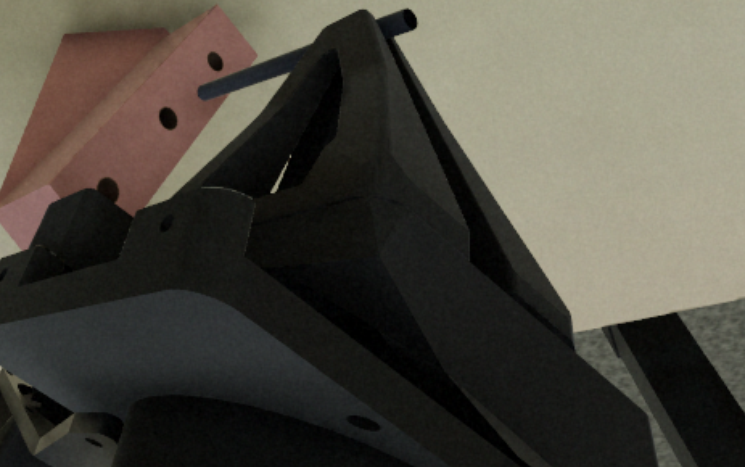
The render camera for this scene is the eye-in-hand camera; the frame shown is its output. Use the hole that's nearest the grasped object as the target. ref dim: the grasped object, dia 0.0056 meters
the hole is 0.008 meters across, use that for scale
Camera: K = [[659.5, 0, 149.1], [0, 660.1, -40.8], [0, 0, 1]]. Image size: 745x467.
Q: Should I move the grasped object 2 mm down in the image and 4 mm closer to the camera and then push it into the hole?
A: No. That move goes the wrong way. Tilt the grasped object's rear end 4.8° up in the image and 5.8° farther from the camera, pivoting on its leading end. Move the grasped object 2 mm down in the image and 4 mm farther from the camera. Then slide it straight in.
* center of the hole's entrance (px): [168, 118]
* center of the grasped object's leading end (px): [203, 93]
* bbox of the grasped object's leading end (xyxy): [196, 84, 209, 101]
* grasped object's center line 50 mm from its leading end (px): [312, 54]
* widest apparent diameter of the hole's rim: 23 px
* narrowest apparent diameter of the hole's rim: 16 px
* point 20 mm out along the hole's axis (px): [203, 100]
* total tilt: 7.5°
